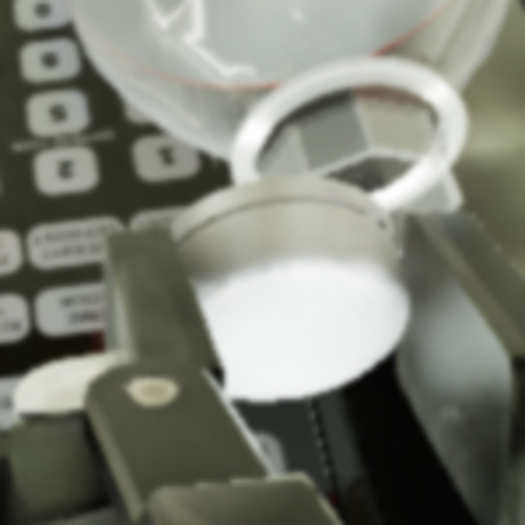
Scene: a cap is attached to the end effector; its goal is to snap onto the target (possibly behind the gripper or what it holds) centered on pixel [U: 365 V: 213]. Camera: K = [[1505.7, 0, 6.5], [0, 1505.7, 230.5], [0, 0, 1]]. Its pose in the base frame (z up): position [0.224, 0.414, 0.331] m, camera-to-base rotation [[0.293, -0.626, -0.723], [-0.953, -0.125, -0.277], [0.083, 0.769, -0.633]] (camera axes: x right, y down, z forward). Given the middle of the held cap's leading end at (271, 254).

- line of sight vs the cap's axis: 53°
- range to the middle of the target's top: 18.2 cm
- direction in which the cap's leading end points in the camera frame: [-0.06, -0.77, 0.64]
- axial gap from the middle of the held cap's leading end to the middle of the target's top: 5 mm
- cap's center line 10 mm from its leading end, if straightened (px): (288, 324)
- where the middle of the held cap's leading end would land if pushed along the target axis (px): (263, 222)

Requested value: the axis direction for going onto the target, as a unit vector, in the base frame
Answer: [0.00, 0.00, -1.00]

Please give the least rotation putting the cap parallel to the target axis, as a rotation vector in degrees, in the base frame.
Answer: [1, 0, 0]

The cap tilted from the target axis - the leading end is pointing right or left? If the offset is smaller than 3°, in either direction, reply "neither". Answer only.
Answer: neither

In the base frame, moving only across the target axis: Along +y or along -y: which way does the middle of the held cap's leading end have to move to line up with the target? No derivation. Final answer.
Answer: -y

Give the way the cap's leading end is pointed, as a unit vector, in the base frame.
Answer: [0.00, -0.02, -1.00]

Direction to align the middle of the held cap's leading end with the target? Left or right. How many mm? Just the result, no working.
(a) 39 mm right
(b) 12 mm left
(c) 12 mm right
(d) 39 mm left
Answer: c

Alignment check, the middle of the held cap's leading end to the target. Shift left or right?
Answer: right
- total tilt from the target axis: 1°
